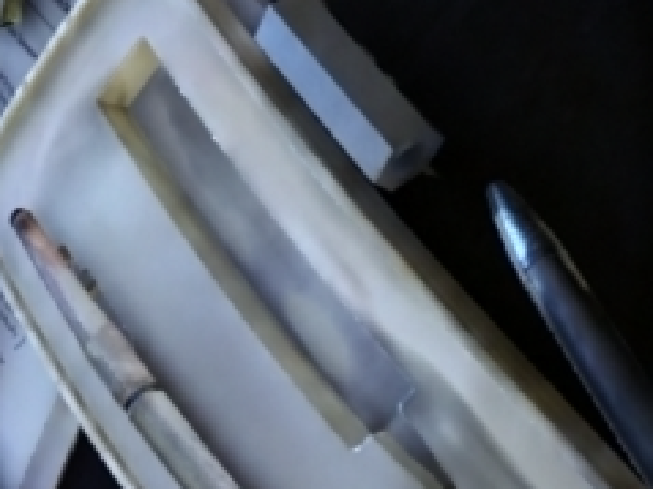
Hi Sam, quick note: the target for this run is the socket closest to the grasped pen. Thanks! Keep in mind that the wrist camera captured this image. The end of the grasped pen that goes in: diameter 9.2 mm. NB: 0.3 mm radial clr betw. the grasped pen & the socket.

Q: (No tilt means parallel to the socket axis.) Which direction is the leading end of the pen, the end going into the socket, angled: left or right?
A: right
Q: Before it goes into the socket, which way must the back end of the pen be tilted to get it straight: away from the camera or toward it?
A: The back end must be tilted 20.7° away from the camera.
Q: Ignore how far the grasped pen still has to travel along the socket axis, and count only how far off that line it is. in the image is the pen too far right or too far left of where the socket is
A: too far right
